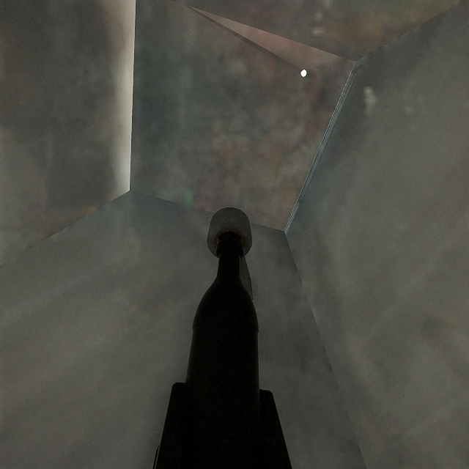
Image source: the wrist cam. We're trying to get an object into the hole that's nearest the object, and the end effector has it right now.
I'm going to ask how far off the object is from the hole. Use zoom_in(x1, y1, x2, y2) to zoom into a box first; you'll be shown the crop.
zoom_in(150, 170, 350, 370)
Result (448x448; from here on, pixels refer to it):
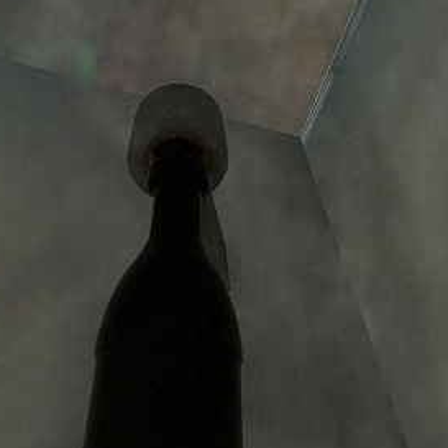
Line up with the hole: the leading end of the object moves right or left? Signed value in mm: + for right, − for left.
-0.4
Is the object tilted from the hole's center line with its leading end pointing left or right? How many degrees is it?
right, 1.8°
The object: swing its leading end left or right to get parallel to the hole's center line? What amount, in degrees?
left, 1.8°
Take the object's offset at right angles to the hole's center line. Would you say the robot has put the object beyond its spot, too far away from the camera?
No
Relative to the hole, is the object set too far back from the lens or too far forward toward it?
Too far forward toward the lens, 6.5 mm.
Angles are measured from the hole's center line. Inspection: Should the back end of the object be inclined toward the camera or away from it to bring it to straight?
The back end should be inclined 23.4° toward the camera.
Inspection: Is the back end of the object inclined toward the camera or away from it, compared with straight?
The back end is inclined 23.4° away from the camera.
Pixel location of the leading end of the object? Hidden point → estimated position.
[179, 170]
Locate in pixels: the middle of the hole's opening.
[177, 162]
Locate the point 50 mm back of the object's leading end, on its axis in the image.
[168, 360]
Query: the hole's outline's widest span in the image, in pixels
57 px
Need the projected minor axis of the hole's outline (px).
49 px
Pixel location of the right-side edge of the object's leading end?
[209, 171]
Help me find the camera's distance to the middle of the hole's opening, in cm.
15.1 cm
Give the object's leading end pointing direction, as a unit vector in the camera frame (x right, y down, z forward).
[0.03, -0.78, 0.62]
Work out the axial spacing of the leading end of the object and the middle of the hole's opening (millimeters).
15.5 mm
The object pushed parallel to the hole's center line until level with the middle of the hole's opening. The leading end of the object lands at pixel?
[179, 144]
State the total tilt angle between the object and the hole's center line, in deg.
23.5°
